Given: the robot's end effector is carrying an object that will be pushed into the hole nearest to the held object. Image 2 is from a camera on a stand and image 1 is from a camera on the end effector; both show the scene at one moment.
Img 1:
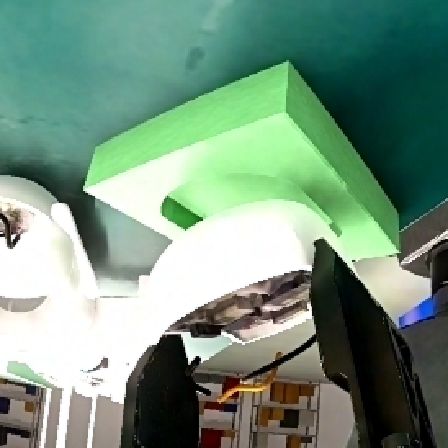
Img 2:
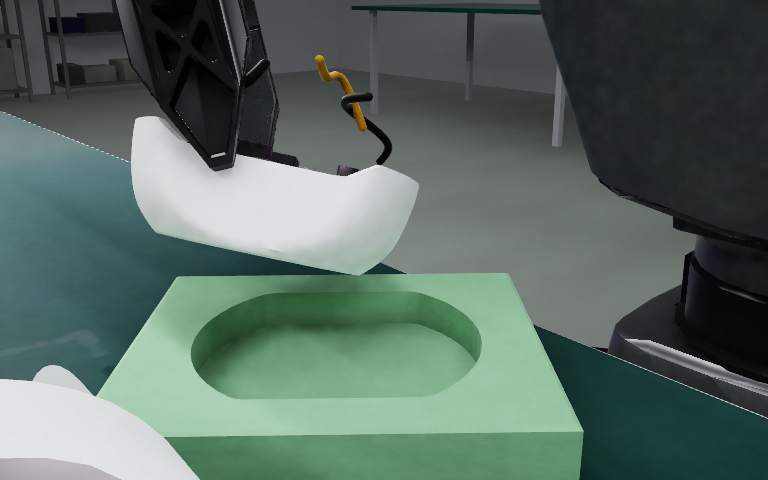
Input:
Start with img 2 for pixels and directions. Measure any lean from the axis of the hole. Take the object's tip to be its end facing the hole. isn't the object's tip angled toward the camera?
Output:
yes
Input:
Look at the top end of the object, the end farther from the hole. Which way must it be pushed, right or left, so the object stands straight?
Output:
Left
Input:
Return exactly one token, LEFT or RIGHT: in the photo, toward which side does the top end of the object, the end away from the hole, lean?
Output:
RIGHT
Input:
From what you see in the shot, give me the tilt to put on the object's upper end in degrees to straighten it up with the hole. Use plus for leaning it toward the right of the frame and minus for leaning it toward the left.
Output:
-15°
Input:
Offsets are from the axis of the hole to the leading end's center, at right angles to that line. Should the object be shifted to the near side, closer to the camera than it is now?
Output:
Yes
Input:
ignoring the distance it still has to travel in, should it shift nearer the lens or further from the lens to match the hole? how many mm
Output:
nearer the lens, 13.4 mm
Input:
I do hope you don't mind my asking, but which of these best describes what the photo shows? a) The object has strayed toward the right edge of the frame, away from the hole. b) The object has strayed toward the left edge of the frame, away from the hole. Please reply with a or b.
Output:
b
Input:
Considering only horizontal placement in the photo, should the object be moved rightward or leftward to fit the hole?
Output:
It should be moved rightward.
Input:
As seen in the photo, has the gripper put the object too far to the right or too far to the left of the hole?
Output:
It has put it too far to the left.
